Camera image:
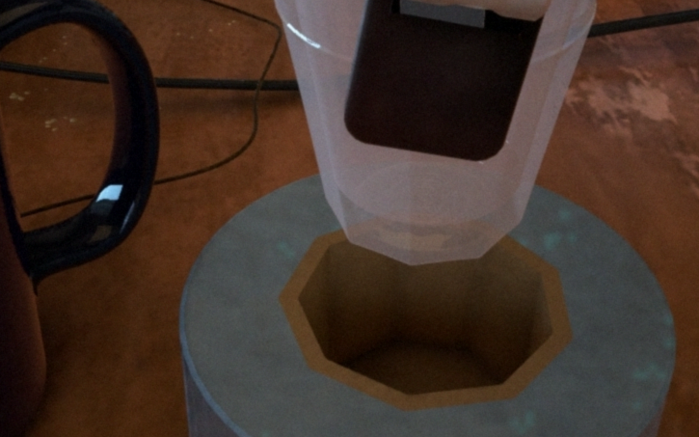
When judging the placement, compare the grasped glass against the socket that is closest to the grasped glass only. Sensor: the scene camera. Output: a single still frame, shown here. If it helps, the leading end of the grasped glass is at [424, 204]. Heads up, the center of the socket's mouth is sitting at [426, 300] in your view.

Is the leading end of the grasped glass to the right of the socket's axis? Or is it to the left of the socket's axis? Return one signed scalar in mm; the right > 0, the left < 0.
-1.6
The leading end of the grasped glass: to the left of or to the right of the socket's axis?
Left
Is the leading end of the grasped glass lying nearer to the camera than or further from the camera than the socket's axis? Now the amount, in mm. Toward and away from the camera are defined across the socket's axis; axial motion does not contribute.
Nearer, 1.1 mm
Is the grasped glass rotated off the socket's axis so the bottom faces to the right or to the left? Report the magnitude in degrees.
Right, 1°
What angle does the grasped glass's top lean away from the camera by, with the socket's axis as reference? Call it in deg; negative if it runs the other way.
-1
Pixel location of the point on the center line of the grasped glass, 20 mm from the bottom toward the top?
[428, 108]
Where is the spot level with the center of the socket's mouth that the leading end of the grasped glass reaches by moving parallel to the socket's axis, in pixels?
[417, 303]
